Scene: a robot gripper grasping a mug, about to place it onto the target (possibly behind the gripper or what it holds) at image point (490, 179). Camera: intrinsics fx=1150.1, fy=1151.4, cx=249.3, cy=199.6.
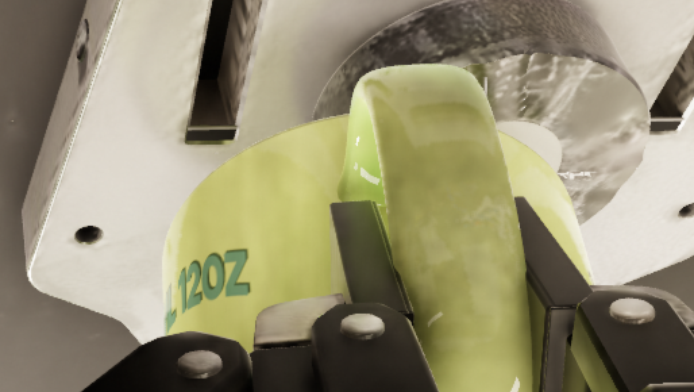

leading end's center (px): [367, 256]
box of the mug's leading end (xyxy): [164, 107, 572, 371]
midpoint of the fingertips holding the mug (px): [424, 261]
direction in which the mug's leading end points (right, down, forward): [-0.05, -0.74, 0.67]
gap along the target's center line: 11.3 mm
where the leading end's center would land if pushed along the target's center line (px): [354, 215]

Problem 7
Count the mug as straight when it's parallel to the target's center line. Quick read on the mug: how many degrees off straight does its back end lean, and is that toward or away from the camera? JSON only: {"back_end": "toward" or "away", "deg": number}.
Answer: {"back_end": "toward", "deg": 5}

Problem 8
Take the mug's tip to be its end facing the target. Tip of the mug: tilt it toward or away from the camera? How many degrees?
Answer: Toward, 5°

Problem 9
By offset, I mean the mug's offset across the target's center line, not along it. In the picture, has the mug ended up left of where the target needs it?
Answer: Yes

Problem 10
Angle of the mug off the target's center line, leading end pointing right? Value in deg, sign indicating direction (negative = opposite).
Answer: 7

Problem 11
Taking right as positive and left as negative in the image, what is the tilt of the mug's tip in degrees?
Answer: 7°
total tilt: 8°
